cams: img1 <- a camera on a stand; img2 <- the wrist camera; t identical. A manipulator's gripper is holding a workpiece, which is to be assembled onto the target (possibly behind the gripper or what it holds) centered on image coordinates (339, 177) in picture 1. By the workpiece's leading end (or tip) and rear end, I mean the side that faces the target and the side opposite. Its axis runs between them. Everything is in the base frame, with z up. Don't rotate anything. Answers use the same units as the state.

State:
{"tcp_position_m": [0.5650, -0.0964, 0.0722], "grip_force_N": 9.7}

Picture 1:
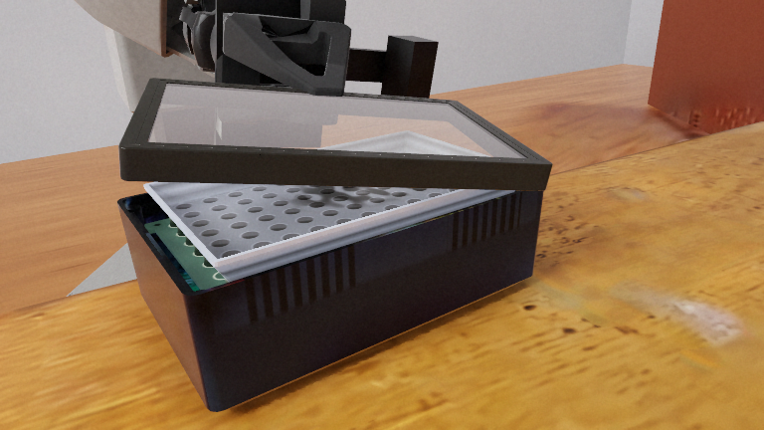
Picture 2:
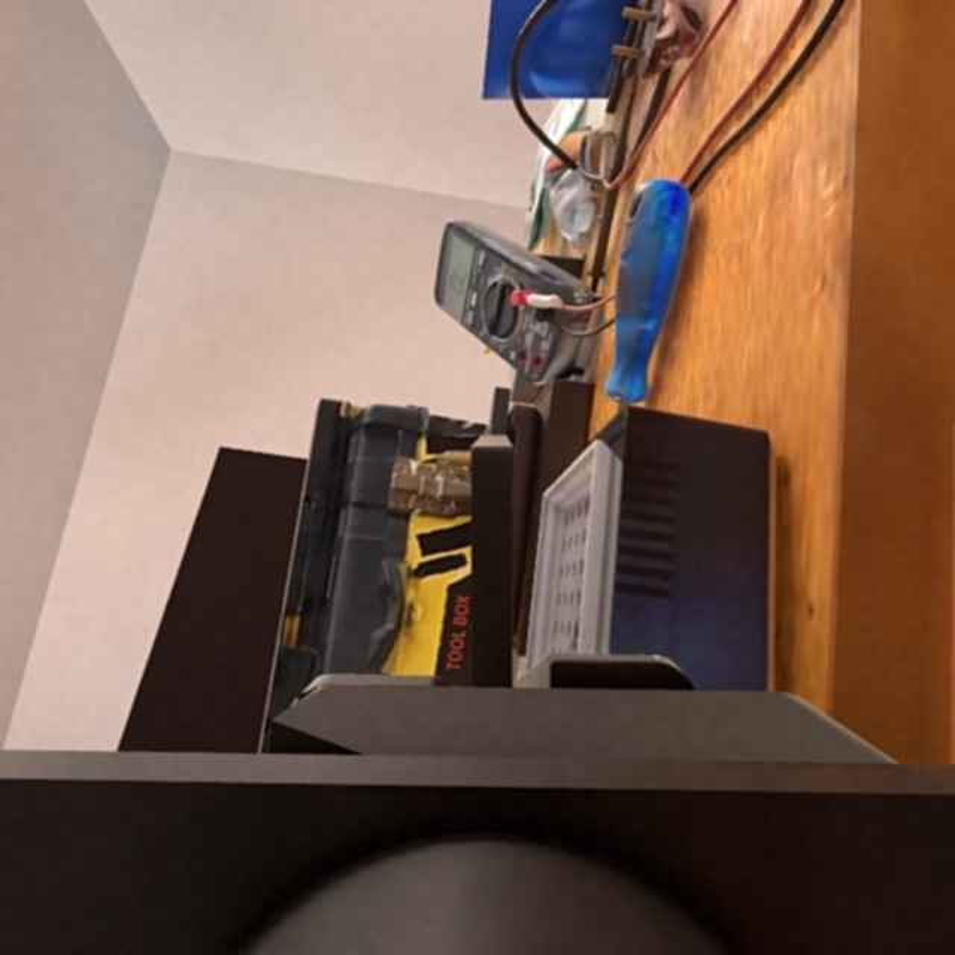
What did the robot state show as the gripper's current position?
[0.5650, -0.0964, 0.0722]

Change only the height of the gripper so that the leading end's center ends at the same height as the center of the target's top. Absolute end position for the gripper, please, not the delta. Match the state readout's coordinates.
[0.5650, -0.0964, 0.0591]
